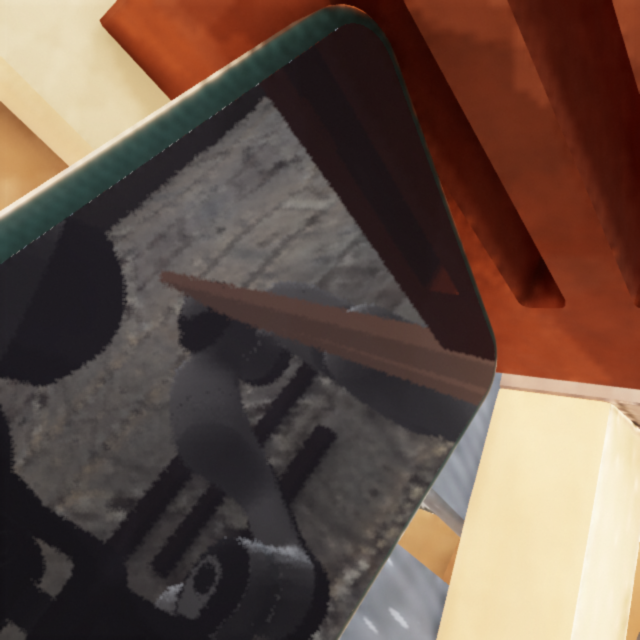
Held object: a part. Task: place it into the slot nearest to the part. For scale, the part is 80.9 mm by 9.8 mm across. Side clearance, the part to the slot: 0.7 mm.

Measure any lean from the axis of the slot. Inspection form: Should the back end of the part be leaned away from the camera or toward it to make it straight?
The back end should be leaned 8° away from the camera.

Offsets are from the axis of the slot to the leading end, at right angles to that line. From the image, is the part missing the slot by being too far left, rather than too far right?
Yes

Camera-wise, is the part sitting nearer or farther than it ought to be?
farther

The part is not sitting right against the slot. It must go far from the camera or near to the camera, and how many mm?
Near to the camera, by 4.6 mm.

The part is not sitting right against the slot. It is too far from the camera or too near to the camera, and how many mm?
Too far from the camera, by 4.6 mm.

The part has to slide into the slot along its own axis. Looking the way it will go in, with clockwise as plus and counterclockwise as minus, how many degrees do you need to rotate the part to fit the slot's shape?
-3°

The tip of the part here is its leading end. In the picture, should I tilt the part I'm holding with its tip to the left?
Yes
